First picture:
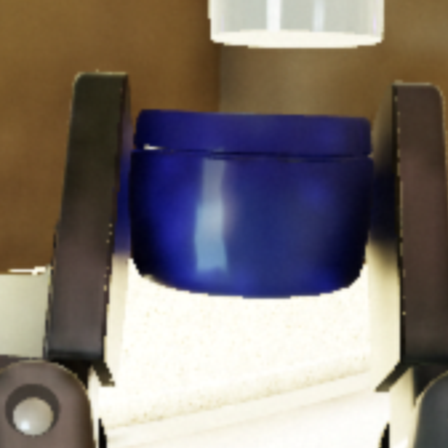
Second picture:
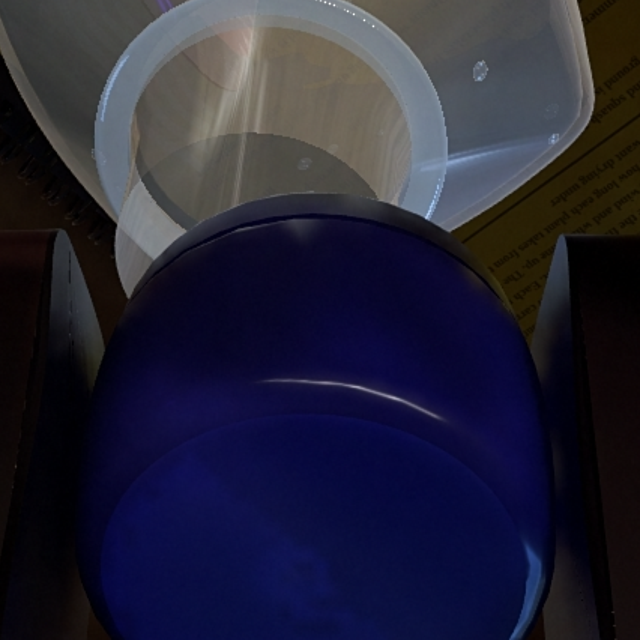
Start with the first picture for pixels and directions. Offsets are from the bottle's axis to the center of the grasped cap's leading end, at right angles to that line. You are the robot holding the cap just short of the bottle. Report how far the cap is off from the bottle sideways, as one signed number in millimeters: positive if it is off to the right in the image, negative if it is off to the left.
-5.3 mm

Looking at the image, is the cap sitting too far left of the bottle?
Yes

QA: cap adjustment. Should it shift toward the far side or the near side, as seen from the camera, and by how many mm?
Far side, 3.0 mm

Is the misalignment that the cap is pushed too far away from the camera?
No
